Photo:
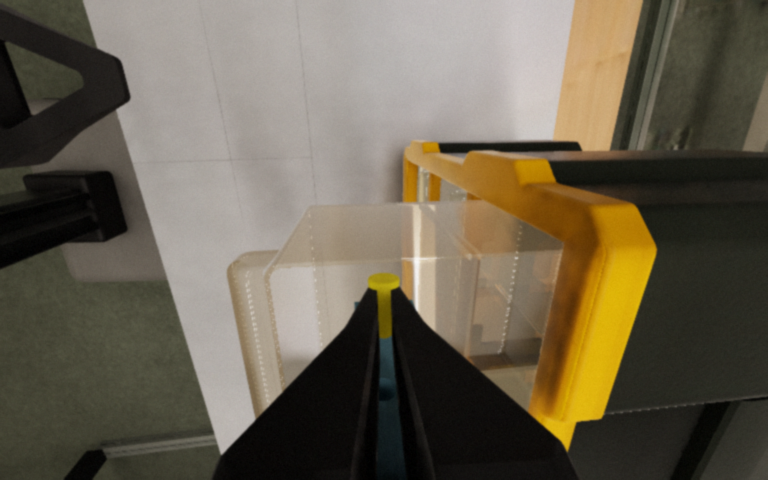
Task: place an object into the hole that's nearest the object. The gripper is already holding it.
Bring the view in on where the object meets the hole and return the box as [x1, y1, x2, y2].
[290, 270, 470, 450]
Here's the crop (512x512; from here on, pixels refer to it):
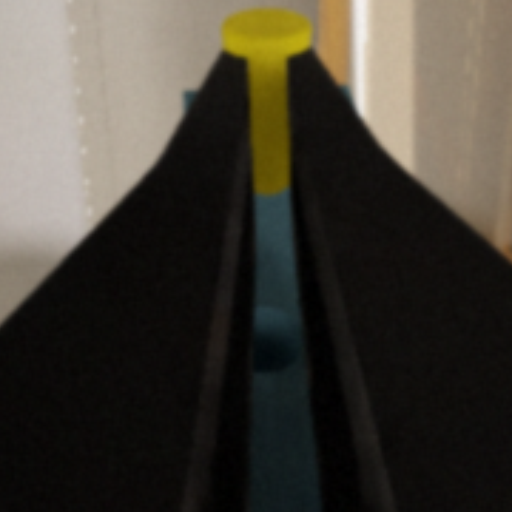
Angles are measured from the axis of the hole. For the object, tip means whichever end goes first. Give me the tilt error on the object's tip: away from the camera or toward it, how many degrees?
Toward the camera, 6°
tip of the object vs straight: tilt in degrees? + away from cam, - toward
-6°
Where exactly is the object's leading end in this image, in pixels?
(266, 189)
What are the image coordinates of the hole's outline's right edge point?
(304, 339)
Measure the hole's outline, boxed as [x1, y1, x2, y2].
[222, 306, 303, 373]
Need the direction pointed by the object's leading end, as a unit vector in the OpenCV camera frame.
[0.00, 0.97, 0.24]
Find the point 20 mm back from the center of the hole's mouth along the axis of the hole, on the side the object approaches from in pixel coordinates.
(265, 226)
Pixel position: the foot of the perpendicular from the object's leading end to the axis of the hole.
(266, 191)
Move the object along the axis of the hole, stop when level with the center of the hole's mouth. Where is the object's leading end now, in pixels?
(262, 335)
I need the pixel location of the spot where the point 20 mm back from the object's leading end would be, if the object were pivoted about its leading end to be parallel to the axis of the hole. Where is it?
(269, 59)
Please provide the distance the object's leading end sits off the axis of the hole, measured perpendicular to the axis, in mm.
0.5 mm
